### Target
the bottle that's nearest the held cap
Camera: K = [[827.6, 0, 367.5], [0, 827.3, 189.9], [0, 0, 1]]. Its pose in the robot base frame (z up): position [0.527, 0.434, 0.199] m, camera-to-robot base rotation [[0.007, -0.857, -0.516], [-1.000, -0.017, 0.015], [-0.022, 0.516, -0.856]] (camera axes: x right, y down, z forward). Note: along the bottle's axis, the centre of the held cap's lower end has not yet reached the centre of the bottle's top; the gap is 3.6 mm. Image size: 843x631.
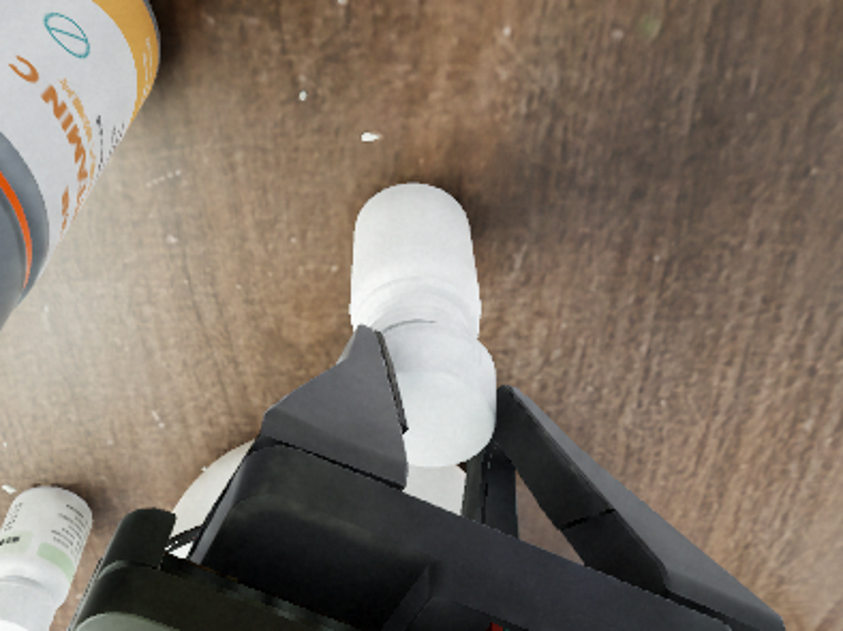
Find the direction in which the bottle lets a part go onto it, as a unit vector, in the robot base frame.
[0.00, 0.00, -1.00]
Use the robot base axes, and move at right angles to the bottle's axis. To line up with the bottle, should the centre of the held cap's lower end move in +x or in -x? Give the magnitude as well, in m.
-x, 0.0002 m
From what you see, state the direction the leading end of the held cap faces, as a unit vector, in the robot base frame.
[0.01, -0.10, -1.00]
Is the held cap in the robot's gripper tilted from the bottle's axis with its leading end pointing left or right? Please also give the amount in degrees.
Right, 5°
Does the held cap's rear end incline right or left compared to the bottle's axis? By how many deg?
Left, 5°
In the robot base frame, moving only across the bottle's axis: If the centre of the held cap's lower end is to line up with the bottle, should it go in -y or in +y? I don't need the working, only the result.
+y
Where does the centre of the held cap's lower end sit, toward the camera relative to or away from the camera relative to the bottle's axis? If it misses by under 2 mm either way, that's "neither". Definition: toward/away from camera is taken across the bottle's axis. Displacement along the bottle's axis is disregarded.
neither
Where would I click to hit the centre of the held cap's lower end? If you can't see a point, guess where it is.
(429, 372)
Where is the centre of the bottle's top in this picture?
(417, 361)
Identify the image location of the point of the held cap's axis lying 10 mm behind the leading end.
(426, 404)
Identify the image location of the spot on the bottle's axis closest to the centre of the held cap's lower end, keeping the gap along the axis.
(417, 372)
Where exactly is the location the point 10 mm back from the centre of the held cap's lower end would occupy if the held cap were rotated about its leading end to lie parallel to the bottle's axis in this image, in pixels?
(431, 404)
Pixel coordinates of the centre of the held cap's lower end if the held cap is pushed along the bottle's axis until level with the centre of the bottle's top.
(428, 361)
